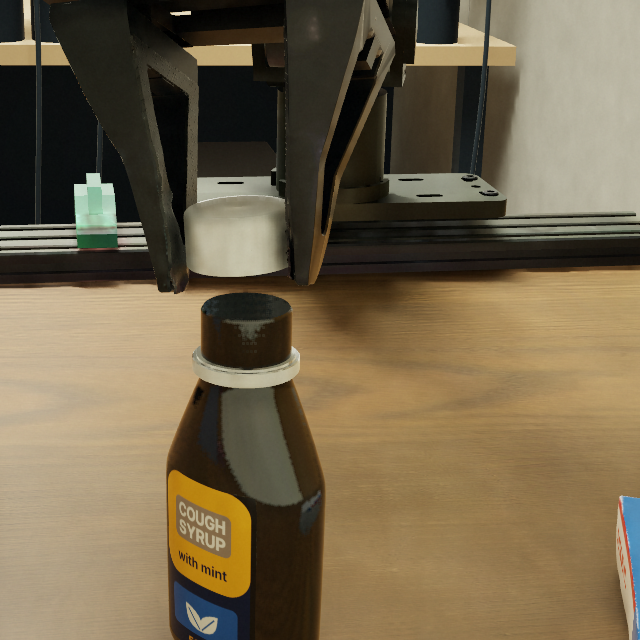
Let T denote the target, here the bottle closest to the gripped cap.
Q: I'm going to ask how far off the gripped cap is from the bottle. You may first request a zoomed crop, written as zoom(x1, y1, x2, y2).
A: zoom(150, 170, 320, 340)
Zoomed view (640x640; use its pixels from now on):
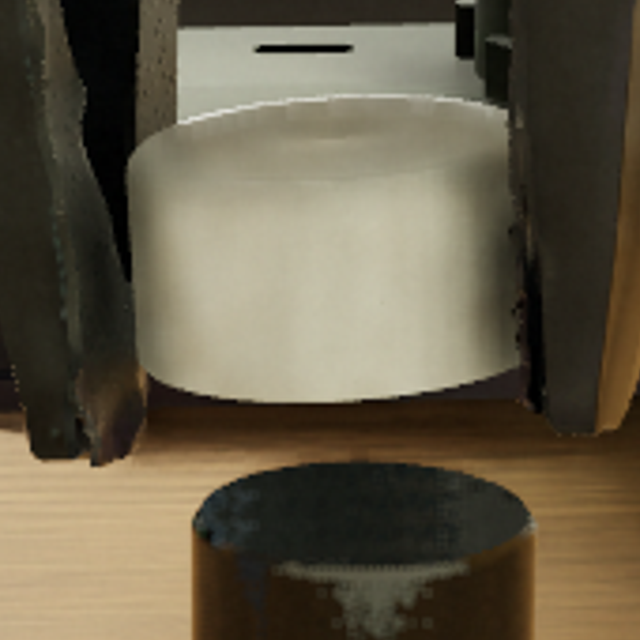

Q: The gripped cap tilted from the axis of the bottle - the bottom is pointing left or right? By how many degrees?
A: Right, 4°

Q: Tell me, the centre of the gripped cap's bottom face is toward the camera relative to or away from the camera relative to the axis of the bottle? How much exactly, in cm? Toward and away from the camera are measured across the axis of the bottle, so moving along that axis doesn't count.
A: Away, 0.47 cm

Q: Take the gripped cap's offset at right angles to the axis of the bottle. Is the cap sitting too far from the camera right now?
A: Yes

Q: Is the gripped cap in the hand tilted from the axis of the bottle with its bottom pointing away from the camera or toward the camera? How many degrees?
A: Toward, 2°

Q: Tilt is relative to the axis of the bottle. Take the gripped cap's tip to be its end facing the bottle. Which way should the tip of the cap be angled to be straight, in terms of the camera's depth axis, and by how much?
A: Away from the camera, 2°
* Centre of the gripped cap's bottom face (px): [347, 344]
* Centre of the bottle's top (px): [364, 511]
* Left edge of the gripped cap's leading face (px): [138, 357]
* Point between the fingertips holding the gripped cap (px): [342, 453]
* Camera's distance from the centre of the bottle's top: 36.7 cm
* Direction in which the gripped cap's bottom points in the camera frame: [0.05, 0.95, 0.31]
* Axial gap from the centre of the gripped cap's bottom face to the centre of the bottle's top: 1.12 cm
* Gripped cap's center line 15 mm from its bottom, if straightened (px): [349, 144]
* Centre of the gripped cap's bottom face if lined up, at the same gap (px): [366, 364]
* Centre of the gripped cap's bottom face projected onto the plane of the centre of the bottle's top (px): [345, 491]
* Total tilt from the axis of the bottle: 5°
